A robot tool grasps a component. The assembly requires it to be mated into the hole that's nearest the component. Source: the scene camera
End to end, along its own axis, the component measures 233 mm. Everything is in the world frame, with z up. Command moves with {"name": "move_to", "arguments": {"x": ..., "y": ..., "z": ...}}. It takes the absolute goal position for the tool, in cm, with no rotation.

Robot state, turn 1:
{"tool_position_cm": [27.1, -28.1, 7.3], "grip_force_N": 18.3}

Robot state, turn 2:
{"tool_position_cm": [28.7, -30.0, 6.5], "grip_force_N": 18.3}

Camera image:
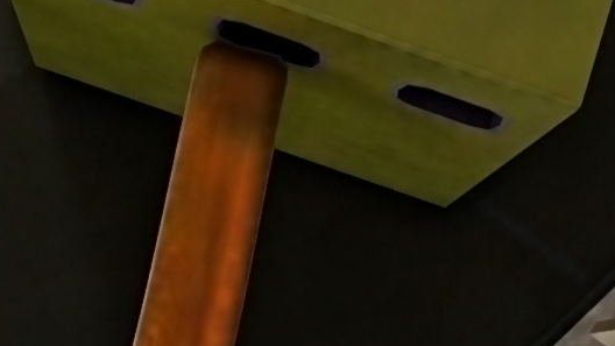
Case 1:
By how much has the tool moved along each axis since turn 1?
[1.6, -1.9, -0.8]
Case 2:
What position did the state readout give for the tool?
[28.7, -30.0, 6.5]
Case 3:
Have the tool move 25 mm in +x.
{"name": "move_to", "arguments": {"x": 31.2, "y": -30.0, "z": 6.5}}
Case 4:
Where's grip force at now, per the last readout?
18.3 N
